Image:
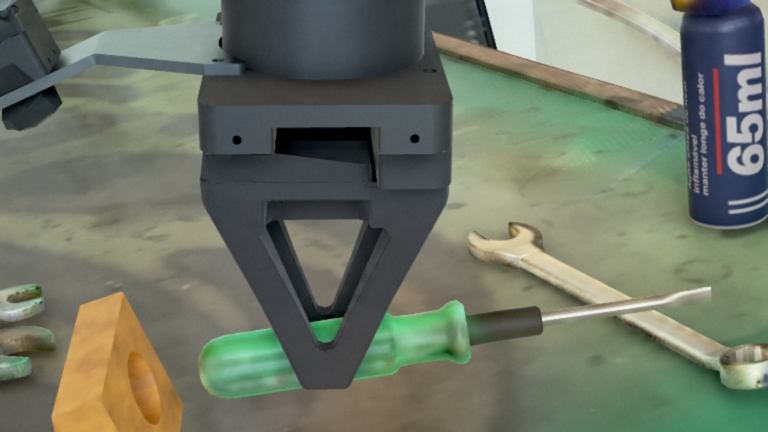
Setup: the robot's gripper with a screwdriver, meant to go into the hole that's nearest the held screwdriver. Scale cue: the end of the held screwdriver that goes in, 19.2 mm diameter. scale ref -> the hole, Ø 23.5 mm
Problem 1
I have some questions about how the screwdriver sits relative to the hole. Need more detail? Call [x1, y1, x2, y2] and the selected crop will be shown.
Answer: [40, 82, 390, 432]
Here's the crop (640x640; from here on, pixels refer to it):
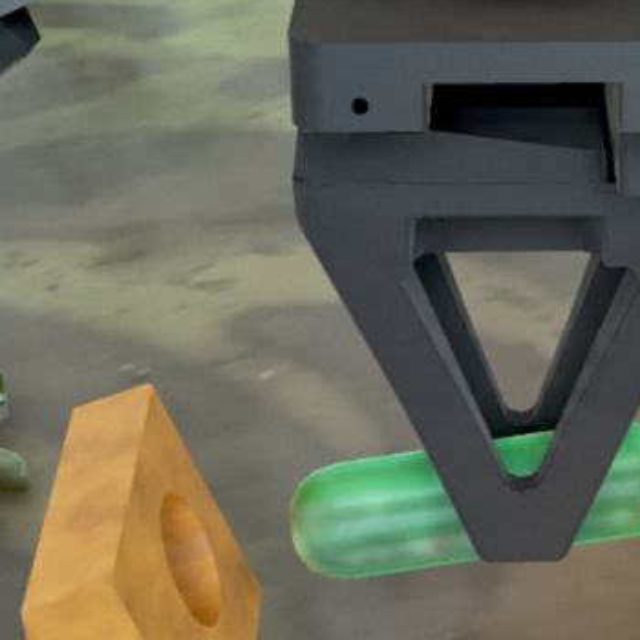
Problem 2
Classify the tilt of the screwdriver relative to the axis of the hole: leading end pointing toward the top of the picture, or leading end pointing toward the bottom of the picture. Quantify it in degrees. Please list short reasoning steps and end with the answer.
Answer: Leading end at (291, 528)
50 mm back along its center line: (586, 484)
If it were straight, that would be at (571, 437)
The difference has a component of 49.5 px toward the bottom of the picture
At about 6.01 px/mm, that's 49.5 / 6.01 = 8.2 mm
Its tail end leans asin(8.2 / 50) = 9° that way, so its leading end points toward the top of the picture
Final answer: 9° up
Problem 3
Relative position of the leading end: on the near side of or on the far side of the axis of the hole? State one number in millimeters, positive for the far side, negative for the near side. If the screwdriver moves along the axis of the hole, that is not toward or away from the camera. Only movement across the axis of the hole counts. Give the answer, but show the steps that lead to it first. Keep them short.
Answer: Leading end at (291, 528), hole at (190, 559)
Gap along the axis ≈ 18.4 mm
Pushed straight in, it lands at (191, 561)
Its miss has a component of 0.5 px to the near side
Scale that way ≈ 1.91 px/mm
Offset = 0.5 / 1.91 = 0.3 mm
Final answer: -0.3
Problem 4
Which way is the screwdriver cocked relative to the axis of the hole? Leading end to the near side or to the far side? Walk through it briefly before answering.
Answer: If it were straight, the screwdriver would be seen about 74° from end-on
It's seen about 82° from end-on
Its tail end leans 82 - 74 = 8° to the far side, so its leading end points to the near side
Final answer: near side
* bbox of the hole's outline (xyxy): [160, 493, 220, 626]
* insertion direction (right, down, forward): [-0.94, 0.31, 0.13]
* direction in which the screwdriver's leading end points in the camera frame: [-0.99, 0.15, -0.01]
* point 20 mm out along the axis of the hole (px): (300, 524)
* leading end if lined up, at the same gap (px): (291, 526)
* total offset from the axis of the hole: 0.5 mm
